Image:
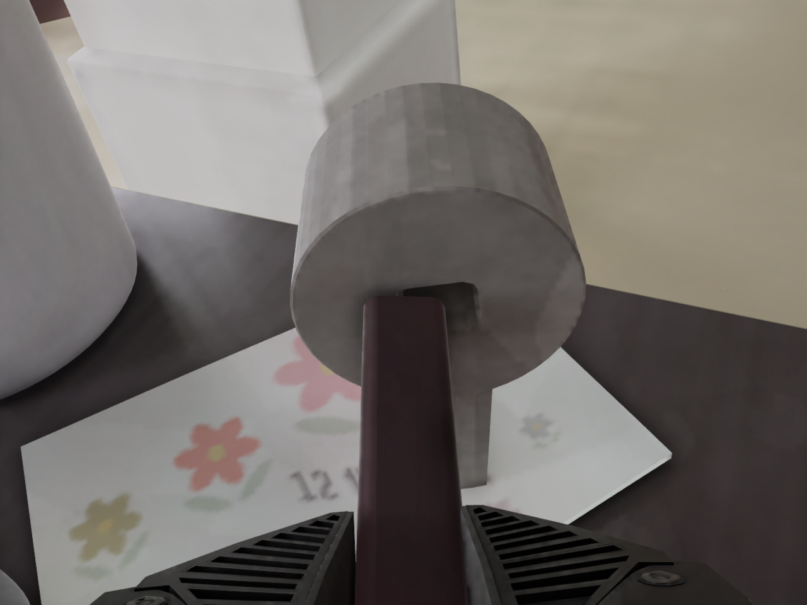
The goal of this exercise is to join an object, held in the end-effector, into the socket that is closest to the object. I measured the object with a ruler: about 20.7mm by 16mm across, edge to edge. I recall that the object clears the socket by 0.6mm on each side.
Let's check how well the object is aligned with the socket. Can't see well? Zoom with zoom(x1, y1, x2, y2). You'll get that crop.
zoom(220, 265, 560, 605)
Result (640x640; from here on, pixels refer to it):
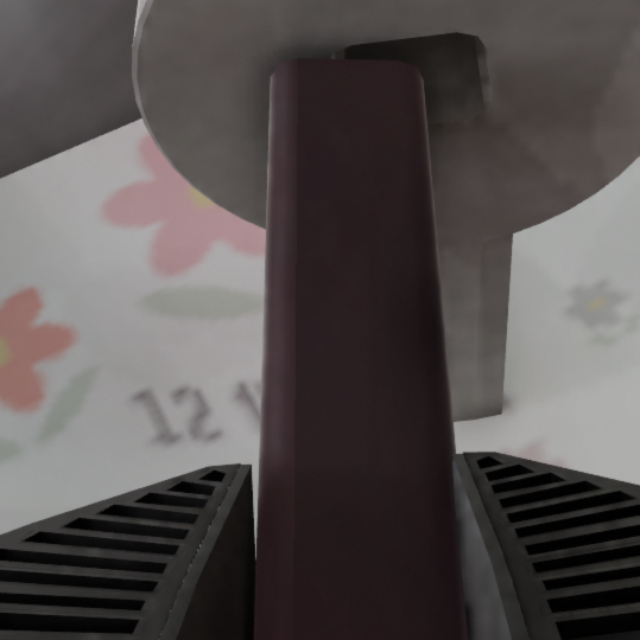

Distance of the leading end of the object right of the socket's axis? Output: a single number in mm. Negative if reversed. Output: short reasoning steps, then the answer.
Leading end at [345, 101], socket at [410, 83]
Gap along the axis ≈ 2.5 mm
Pushed straight in, it lands at [344, 88]
Its miss has a component of 65.9 px left
Scale that way ≈ 7.22 px/mm
Offset = 65.9 / 7.22 = 9.1 mm
Answer: -9.1

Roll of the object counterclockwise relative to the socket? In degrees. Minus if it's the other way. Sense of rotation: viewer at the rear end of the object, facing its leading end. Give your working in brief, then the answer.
Across its leading end, its midline runs from [270, 100] to [420, 103]
Matched to the socket, that would run from [271, 110] to [420, 93]
So it's rolled about 11° clockwise
Answer: -11

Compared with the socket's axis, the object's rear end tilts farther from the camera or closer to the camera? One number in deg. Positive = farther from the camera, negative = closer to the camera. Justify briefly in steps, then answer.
If it were straight, the object would be seen about 46° from end-on
It's seen about 45° from end-on
Its rear end leans 46 - 45 = 1° closer to the camera, so its leading end points farther from the camera
Answer: -1

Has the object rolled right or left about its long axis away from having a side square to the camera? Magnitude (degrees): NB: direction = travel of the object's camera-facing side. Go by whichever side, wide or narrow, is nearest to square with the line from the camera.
right, 4°
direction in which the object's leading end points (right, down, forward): [-0.02, -0.69, 0.72]
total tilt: 1°
